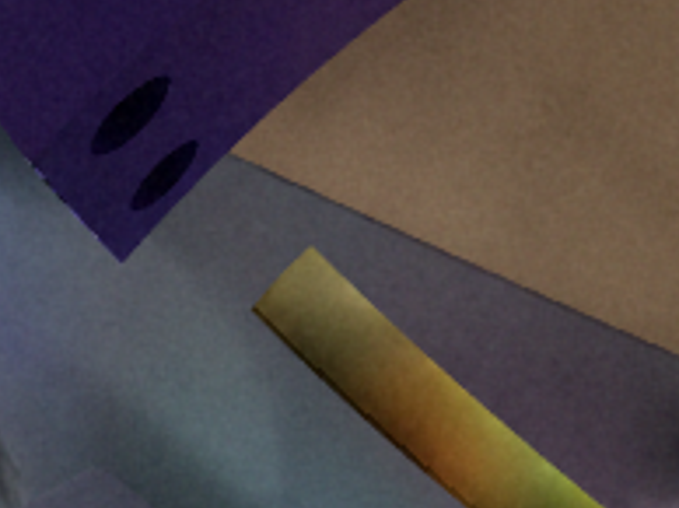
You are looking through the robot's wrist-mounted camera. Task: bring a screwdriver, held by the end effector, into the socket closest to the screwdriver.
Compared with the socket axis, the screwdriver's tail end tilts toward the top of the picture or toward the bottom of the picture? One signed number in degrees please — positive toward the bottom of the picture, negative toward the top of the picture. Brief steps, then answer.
Leading end at x=279, y=275
20 mm back along its center line: x=477, y=462
If it were straight, that would be at x=478, y=461
The difference has a component of 1.4 px toward the bottom of the picture
At about 14.0 px/mm, that's 1.4 / 14.0 = 0.1 mm
Its tail end leans asin(0.1 / 20) = 0° that way
So: 0
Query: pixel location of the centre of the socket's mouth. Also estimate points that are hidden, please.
x=131, y=116
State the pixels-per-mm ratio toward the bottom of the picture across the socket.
12.8
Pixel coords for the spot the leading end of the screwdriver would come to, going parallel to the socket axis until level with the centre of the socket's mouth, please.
x=123, y=105
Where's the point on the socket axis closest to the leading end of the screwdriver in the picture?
x=284, y=282
